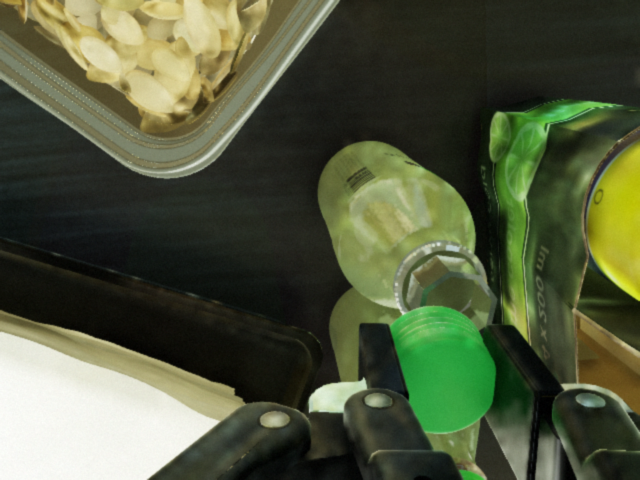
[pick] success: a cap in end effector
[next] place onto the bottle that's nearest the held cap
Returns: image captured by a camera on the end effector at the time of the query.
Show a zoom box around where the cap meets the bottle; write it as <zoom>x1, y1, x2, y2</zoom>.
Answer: <zoom>320, 250, 540, 470</zoom>
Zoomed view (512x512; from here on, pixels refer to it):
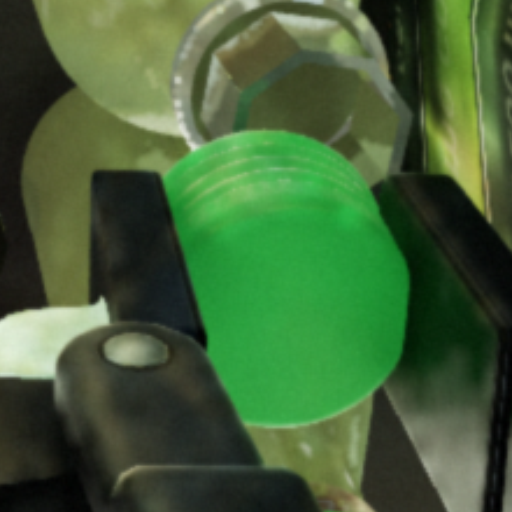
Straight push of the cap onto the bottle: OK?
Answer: No. Swing the cap's back end 3° to the right and 3° toward the top of the picture, pivoting on its leading end. Shift the cap 7.2 mm to the right and 9.8 mm toward the top of the picture. Then guide it straight on.
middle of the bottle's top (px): (319, 138)
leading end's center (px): (255, 235)
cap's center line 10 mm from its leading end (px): (271, 279)
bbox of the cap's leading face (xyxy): [136, 124, 372, 340]
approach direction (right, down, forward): [-0.07, -0.25, 0.97]
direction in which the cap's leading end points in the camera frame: [-0.02, -0.30, 0.95]
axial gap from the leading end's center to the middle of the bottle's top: 2.5 mm
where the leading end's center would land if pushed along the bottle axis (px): (249, 225)
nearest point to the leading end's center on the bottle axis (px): (326, 146)
